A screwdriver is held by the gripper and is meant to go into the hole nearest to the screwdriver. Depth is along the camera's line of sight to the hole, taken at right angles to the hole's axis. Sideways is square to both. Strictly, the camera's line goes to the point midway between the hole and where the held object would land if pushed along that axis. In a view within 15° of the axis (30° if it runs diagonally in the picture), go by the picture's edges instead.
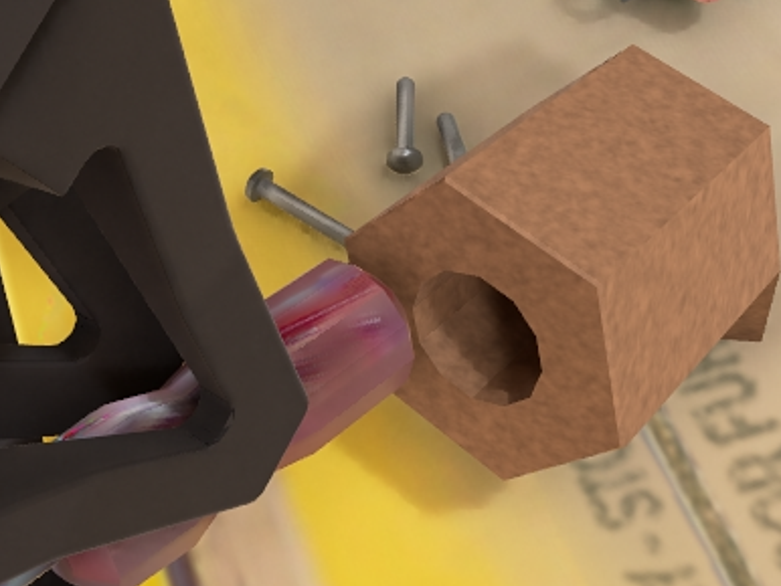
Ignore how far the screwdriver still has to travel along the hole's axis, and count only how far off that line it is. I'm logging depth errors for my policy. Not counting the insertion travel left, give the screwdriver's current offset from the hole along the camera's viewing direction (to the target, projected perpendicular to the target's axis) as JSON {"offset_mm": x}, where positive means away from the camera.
{"offset_mm": 7.8}
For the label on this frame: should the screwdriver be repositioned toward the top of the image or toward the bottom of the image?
Bottom
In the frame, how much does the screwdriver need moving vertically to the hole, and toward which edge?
11.8 mm, toward the bottom edge
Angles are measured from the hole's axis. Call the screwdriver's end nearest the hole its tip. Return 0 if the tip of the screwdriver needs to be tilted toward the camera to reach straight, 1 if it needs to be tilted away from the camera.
1
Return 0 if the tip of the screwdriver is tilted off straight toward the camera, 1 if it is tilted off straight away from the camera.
0
